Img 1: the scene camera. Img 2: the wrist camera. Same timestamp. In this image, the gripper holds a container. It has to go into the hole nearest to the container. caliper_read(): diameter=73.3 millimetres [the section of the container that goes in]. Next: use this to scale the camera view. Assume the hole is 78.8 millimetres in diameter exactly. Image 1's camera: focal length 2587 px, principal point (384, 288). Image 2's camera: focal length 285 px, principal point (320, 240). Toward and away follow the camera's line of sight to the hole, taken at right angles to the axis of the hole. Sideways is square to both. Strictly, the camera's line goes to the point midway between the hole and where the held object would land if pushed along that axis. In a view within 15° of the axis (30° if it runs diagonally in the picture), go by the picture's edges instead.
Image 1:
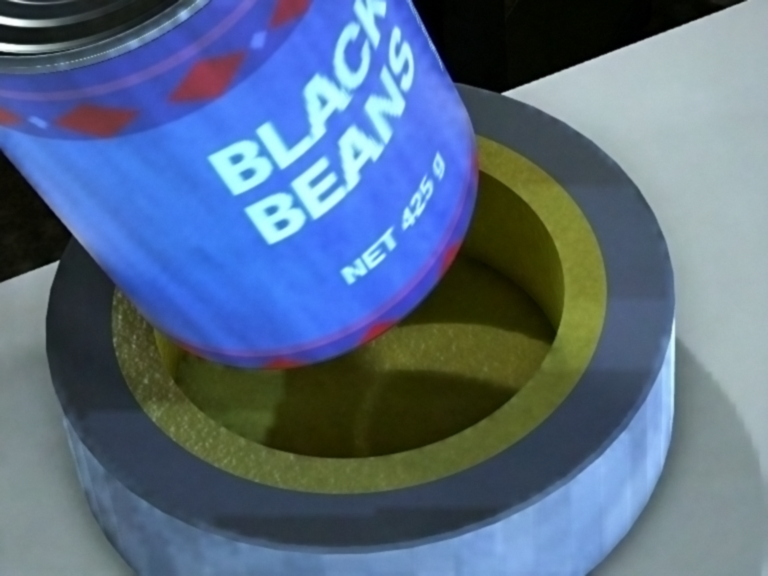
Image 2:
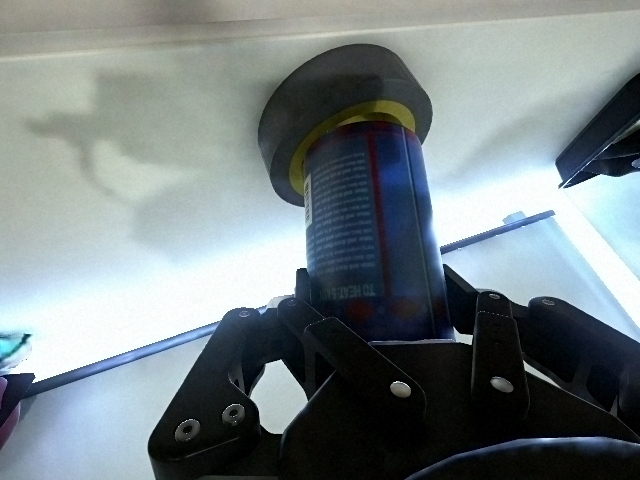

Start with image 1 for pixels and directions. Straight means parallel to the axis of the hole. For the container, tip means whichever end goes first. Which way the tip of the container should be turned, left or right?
It should be turned to the left.
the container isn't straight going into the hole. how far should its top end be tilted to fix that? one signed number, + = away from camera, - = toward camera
+13.4°
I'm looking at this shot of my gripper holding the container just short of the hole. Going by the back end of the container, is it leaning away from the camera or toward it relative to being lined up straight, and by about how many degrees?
Toward the camera, 13.4°
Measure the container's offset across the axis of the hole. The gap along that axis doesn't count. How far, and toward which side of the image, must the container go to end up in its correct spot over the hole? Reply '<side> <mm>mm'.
right 10mm
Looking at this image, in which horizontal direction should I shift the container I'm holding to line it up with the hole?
To the right.
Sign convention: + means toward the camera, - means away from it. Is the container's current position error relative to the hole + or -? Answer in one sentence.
The error is -.
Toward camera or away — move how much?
14 mm toward the camera.
